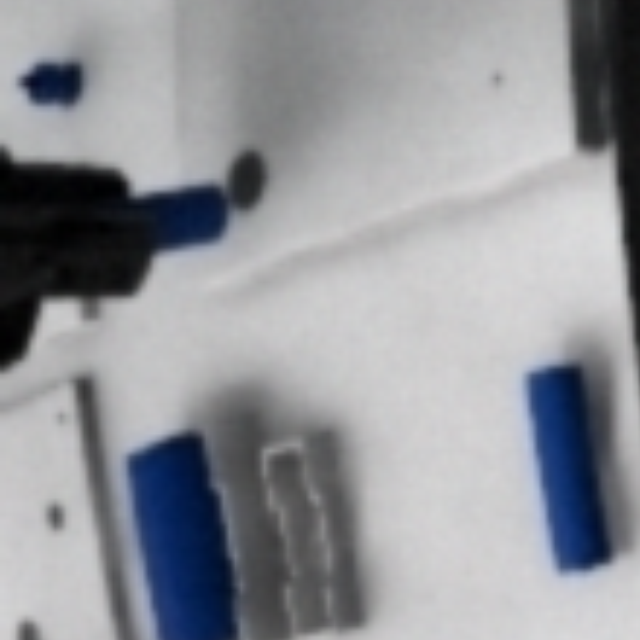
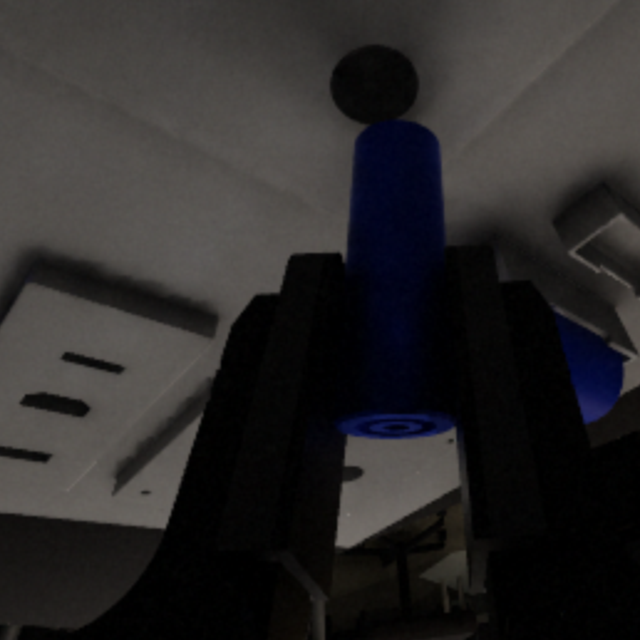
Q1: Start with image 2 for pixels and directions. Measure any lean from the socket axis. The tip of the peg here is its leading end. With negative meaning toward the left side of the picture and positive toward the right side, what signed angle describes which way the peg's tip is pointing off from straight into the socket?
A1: +8°

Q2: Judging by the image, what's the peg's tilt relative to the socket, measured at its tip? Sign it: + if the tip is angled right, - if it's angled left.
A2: 8°

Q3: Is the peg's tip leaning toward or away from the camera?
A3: It's leaning toward the camera.

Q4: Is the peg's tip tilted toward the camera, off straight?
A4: Yes.

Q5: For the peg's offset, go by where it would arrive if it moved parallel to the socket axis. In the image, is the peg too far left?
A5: No

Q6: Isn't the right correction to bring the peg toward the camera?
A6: Yes
